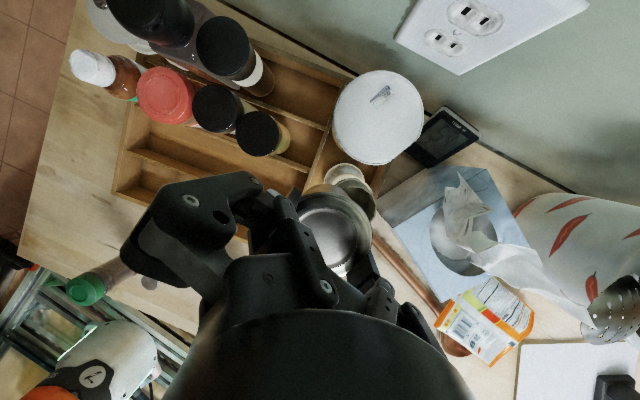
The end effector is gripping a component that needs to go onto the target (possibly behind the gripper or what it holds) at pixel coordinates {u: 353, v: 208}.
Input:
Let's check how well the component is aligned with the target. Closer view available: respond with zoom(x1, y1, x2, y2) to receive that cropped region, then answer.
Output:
zoom(250, 110, 430, 290)
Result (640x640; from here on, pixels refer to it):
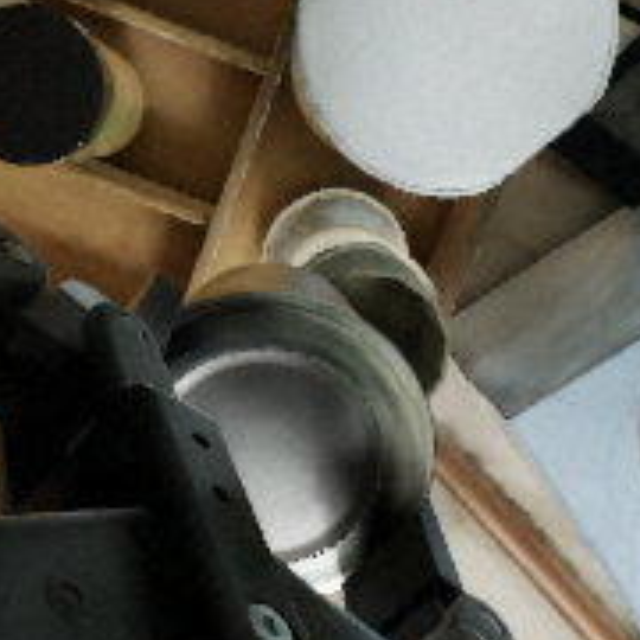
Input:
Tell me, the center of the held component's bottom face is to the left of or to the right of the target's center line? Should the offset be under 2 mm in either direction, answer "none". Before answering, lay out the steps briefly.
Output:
Leading end at [265, 354], target at [368, 350]
Gap along the axis ≈ 6.9 mm
Pushed straight on, it lands at [265, 347]
Its miss has a component of 102.5 px left
Scale that way ≈ 3.89 px/mm
Offset = 102.5 / 3.89 = 26.3 mm
Answer: Left
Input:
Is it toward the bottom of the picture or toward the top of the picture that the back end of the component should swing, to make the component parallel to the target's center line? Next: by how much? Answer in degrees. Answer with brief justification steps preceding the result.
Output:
Leading end at [265, 354]
50 mm back along its center line: [262, 440]
If it were straight, that would be at [260, 419]
The difference has a component of 20.8 px toward the bottom of the picture
At about 4.84 px/mm, that's 20.8 / 4.84 = 4.3 mm
Its back end leans asin(4.3 / 50) = 5° that way, so its leading end points toward the top of the picture
Answer: 5 deg up
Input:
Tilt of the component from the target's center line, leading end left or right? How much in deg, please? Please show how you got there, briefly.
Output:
Leading end at [265, 354]
50 mm back along its center line: [262, 440]
If it were straight, that would be at [260, 419]
The difference has a component of 1.1 px right
At about 5.1 px/mm, that's 1.1 / 5.1 = 0.2 mm
Its back end leans asin(0.2 / 50) = 0° that way
Answer: 0 deg
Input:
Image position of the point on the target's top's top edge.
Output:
[370, 268]
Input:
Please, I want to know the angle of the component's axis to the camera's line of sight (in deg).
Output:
20
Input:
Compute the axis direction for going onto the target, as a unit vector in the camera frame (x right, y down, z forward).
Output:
[0.04, -0.22, 0.98]
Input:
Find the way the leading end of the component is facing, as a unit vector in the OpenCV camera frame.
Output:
[0.03, -0.30, 0.95]
